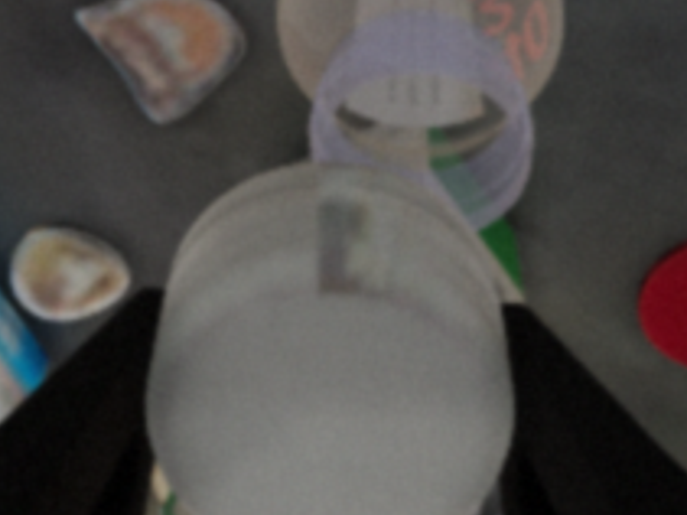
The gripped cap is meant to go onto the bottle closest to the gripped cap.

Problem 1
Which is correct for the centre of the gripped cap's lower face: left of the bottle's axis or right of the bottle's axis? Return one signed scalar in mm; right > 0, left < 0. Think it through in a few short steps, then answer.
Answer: Leading end at (331, 303), bottle at (420, 160)
Gap along the axis ≈ 28.6 mm
Pushed straight on, it lands at (347, 156)
Its miss has a component of 72.5 px left
Scale that way ≈ 6.31 px/mm
Offset = 72.5 / 6.31 = 11.5 mm
Answer: -11.5
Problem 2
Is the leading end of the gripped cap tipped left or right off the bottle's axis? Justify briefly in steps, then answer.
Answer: Leading end at (331, 303)
20 mm back along its center line: (329, 431)
If it were straight, that would be at (315, 455)
The difference has a component of 12.8 px right
At about 9.39 px/mm, that's 12.8 / 9.39 = 1.4 mm
Its back end leans asin(1.4 / 20) = 4° that way, so its leading end points left
Answer: left
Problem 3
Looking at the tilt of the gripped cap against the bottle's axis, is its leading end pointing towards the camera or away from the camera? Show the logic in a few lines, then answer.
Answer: If it were straight, the gripped cap would be seen about 49° from end-on
It's seen about 38° from end-on
Its back end leans 49 - 38 = 11° towards the camera, so its leading end points away from the camera
Answer: away
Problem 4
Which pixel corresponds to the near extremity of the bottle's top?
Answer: (426, 67)
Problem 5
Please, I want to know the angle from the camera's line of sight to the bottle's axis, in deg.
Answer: 40°
